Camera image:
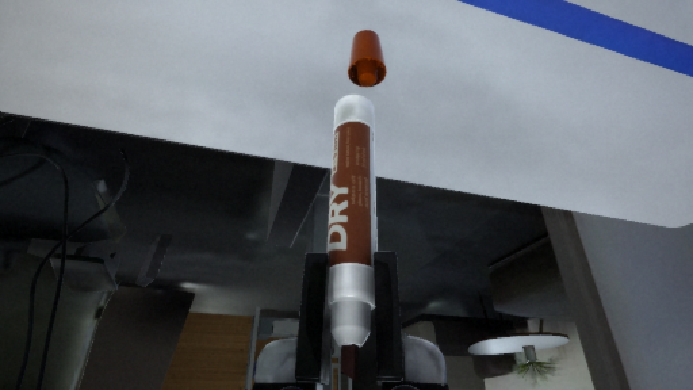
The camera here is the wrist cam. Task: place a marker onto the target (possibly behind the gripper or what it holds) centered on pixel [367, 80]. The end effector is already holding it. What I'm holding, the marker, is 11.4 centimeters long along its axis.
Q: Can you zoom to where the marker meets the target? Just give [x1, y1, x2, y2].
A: [270, 50, 410, 190]
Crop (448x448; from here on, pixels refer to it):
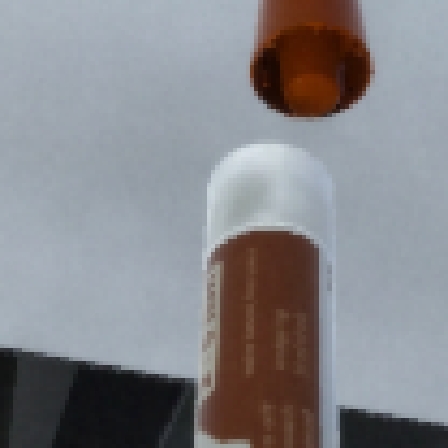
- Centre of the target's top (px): (312, 98)
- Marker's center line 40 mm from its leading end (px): (266, 410)
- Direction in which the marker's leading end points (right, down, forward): [0.02, -0.81, 0.59]

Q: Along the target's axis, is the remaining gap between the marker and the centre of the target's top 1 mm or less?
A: No
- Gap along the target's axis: 20.3 mm
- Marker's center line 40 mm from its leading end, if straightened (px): (274, 430)
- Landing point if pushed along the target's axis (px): (269, 86)

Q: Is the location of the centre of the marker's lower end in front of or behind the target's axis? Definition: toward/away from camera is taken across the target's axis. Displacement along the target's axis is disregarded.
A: In front

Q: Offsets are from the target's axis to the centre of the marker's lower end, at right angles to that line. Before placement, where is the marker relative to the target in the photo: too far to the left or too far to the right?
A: It's too far to the left.

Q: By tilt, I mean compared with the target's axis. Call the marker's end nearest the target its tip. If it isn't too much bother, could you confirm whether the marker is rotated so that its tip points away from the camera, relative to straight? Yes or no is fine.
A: Yes

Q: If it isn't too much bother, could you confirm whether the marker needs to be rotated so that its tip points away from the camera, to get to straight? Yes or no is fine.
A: No
